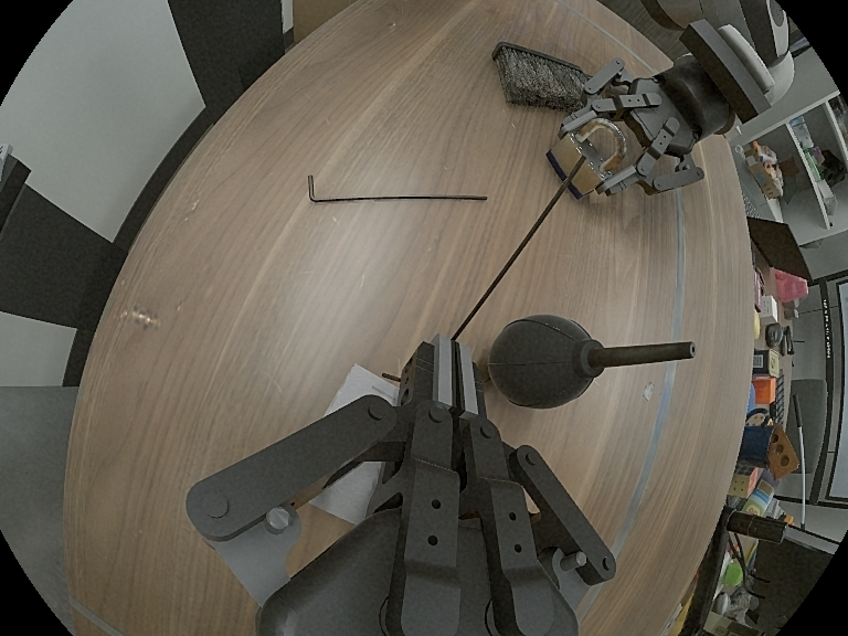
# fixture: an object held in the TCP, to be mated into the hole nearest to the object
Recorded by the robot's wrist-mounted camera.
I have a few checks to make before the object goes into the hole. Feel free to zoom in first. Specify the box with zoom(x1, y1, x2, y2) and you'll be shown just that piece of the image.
zoom(280, 210, 510, 440)
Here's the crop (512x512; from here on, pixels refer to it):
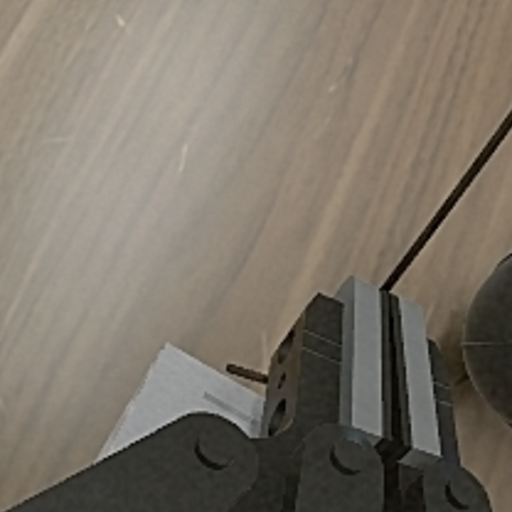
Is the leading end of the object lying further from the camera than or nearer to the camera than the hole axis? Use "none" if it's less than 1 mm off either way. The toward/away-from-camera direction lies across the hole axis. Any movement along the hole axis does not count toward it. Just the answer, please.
Further
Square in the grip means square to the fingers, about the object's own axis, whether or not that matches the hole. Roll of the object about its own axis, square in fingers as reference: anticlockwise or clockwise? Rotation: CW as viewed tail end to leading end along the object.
Anticlockwise
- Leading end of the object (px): (266, 384)
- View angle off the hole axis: 57°
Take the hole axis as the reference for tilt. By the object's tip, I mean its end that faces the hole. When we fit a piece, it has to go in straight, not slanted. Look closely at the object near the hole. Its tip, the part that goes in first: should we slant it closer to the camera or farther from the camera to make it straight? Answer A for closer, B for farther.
A
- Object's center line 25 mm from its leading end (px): (324, 302)
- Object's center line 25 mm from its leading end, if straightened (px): (332, 290)
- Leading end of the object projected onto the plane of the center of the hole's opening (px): (247, 411)
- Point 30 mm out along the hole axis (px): (322, 307)
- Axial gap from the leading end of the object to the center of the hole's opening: 0.0080 m
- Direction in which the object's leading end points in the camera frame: [-0.47, 0.71, 0.52]
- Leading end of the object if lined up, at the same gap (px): (264, 390)
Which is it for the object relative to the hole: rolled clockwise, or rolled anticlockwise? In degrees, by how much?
16° anticlockwise
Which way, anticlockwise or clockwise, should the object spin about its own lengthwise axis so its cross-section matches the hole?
Clockwise
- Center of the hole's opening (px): (245, 417)
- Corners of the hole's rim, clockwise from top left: (204, 391), (286, 436), (285, 443), (202, 397)
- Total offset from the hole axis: 0.0024 m
